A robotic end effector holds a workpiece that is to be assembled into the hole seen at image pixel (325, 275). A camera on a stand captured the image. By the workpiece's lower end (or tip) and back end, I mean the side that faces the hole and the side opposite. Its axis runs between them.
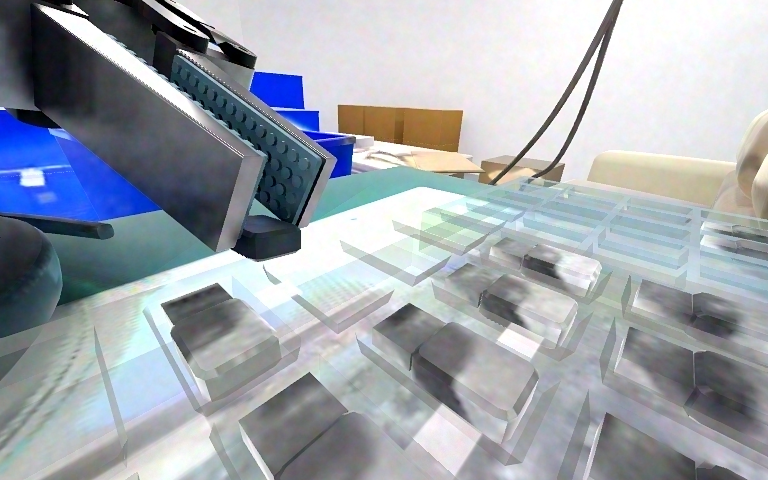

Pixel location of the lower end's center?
(250, 244)

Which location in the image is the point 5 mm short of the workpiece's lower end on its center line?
(249, 227)

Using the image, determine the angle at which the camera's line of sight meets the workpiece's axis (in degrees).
72°

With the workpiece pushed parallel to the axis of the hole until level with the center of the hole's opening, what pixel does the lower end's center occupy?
(253, 261)

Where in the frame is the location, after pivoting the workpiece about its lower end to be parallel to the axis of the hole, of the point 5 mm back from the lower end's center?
(247, 227)

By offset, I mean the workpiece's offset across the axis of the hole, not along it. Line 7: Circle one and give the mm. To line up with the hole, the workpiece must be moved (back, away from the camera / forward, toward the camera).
Forward, toward the camera, 13.3 mm

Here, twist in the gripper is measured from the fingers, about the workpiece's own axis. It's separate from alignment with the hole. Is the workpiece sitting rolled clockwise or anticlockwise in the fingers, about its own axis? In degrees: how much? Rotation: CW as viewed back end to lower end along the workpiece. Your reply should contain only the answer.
Clockwise, 11°

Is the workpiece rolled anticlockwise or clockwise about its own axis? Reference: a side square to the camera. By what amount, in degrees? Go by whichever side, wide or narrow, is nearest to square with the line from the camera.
Anticlockwise, 29°

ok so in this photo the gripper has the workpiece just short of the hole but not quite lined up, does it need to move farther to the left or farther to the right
farther to the right

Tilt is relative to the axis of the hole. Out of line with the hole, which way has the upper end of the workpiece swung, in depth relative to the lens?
Away from the lens

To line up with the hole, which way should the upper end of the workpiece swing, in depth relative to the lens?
Toward the lens

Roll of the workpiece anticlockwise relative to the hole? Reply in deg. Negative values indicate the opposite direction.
5

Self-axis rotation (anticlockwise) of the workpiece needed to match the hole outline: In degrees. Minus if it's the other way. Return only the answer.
-5

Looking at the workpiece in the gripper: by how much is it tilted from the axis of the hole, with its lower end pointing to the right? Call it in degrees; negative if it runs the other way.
-5

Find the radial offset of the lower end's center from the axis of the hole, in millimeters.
22.7 mm
